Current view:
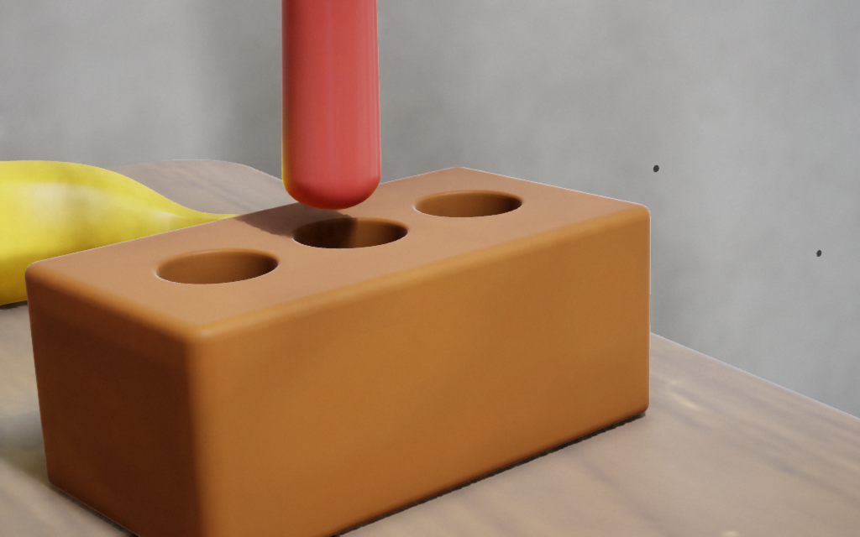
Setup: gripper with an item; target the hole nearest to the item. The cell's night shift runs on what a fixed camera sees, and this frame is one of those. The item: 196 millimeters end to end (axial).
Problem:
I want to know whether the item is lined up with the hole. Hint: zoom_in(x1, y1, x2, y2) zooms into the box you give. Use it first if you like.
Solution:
zoom_in(150, 0, 550, 400)
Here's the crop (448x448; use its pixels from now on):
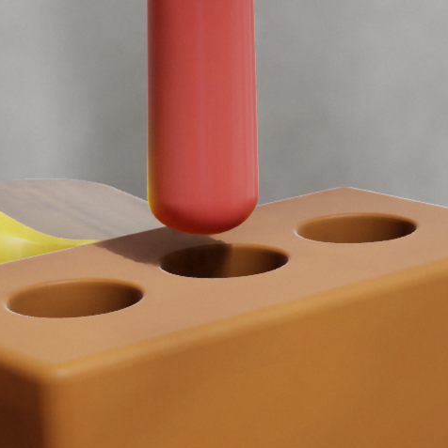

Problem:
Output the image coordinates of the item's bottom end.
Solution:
[203, 233]

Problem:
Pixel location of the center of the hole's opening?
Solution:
[224, 261]

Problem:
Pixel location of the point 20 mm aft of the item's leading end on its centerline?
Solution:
[198, 105]

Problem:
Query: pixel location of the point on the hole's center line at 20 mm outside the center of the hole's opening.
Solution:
[218, 134]

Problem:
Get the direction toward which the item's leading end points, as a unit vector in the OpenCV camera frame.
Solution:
[0.03, 0.99, 0.16]

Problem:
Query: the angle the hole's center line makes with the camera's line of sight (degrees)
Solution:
76

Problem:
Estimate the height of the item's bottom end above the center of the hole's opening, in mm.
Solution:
4.3

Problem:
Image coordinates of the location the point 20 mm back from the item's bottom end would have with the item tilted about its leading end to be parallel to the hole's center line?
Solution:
[197, 106]

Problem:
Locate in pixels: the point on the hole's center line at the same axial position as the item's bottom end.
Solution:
[222, 234]

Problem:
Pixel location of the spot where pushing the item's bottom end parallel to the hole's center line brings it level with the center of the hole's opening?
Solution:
[205, 260]

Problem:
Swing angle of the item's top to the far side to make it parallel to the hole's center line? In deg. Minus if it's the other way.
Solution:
-6

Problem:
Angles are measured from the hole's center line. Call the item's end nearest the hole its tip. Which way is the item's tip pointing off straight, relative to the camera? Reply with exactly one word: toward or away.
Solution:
toward

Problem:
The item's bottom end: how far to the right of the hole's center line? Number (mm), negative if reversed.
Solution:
-2.9

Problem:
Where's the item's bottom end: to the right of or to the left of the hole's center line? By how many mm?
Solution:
2.9 mm left

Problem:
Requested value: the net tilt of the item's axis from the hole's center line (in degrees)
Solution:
6
